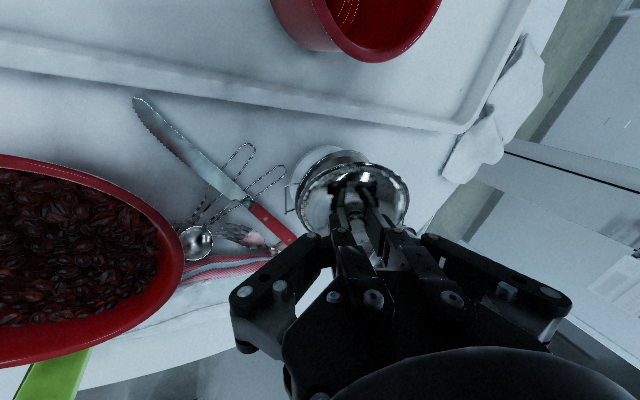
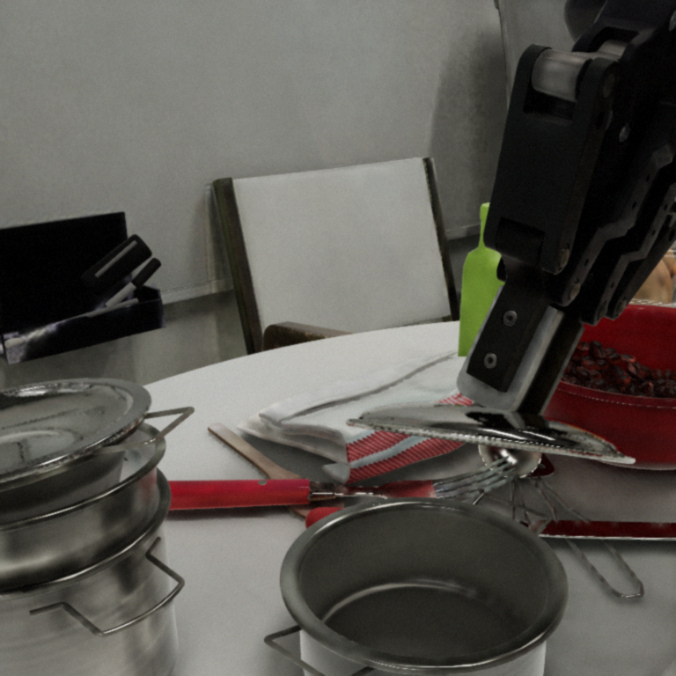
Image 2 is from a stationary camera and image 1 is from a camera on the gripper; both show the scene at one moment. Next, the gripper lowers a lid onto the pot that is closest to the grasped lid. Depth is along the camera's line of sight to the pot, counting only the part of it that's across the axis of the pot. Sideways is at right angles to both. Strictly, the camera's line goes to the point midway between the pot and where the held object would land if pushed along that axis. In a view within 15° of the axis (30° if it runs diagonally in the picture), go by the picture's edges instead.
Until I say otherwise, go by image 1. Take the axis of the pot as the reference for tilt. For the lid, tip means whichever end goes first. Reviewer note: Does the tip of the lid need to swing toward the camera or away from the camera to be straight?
The tip needs to swing 13° toward the camera.
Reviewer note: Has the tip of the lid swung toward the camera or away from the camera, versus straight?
The tip has swung 13° away from the camera.
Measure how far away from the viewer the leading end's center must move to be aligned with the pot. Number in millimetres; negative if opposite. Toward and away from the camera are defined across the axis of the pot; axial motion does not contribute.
+21
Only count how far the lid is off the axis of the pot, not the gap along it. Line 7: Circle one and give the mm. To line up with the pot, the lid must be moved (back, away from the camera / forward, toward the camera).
Back, away from the camera, 21 mm
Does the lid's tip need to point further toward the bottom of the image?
Yes
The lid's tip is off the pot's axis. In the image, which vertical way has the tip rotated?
Up
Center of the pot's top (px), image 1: [338, 194]
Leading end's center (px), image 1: [352, 209]
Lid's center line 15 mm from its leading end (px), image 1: [354, 221]
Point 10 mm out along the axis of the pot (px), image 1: [342, 199]
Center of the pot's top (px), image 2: [421, 567]
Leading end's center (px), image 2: [484, 445]
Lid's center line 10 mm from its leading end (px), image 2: [488, 415]
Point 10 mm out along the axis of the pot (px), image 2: [422, 543]
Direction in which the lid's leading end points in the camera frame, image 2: [-0.14, 0.98, -0.11]
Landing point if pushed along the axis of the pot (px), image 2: [480, 562]
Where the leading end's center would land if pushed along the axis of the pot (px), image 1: [327, 185]
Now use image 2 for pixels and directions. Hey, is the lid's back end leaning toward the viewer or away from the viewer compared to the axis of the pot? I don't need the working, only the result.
Away
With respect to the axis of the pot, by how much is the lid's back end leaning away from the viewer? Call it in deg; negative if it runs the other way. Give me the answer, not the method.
+26
